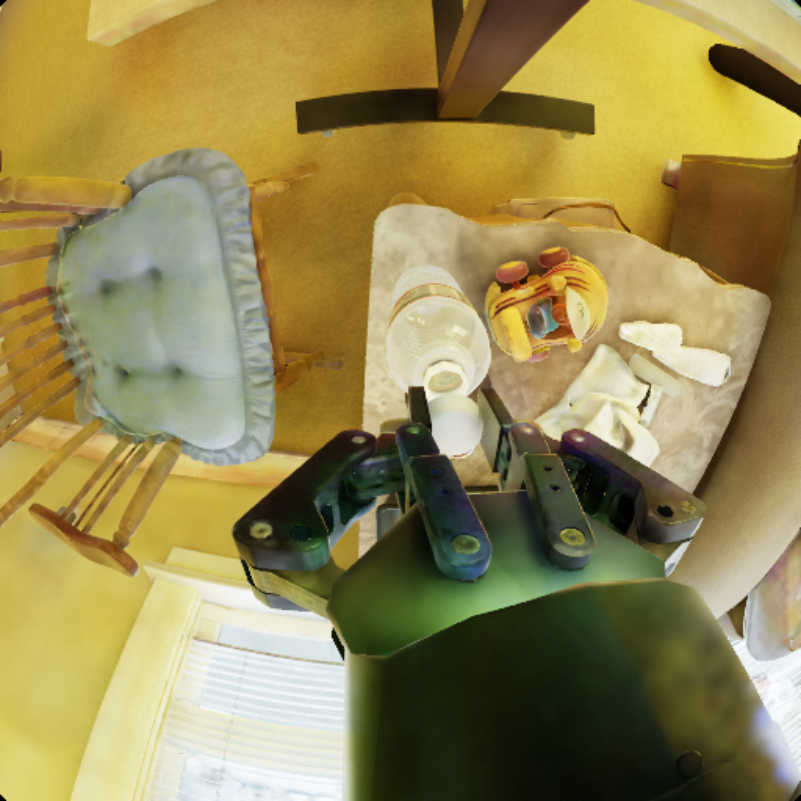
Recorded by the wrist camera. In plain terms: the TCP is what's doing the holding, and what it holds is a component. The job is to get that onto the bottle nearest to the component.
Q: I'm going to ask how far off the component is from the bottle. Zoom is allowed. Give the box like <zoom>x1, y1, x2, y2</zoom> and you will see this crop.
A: <zoom>390, 320, 550, 480</zoom>
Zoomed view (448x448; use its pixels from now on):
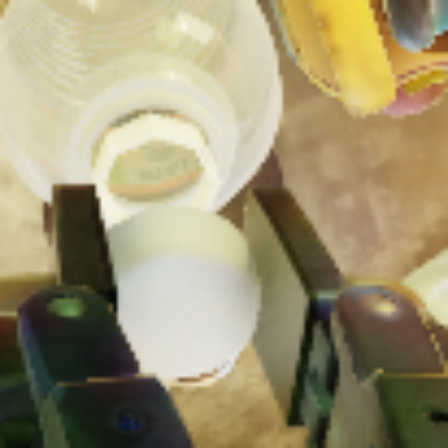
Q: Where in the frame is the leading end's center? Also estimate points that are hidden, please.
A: (168, 276)
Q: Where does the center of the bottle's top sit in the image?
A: (157, 188)
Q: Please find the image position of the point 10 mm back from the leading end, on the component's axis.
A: (175, 316)
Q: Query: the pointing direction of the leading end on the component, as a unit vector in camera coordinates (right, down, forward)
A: [-0.02, -0.57, 0.82]
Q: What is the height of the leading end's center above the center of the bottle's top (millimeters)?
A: 23.1
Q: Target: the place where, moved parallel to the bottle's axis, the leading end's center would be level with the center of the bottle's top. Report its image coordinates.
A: (154, 207)
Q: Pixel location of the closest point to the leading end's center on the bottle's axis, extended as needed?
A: (171, 255)
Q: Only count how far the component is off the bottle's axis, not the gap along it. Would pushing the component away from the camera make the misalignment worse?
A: Yes
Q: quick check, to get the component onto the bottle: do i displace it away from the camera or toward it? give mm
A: toward the camera, 3.7 mm
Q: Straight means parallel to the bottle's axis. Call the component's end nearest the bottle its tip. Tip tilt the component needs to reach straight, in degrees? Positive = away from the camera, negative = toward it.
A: +6°
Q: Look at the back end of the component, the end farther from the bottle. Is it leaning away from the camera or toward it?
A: Away
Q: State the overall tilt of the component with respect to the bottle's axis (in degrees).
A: 6
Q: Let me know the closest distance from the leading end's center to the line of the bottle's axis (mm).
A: 3.9
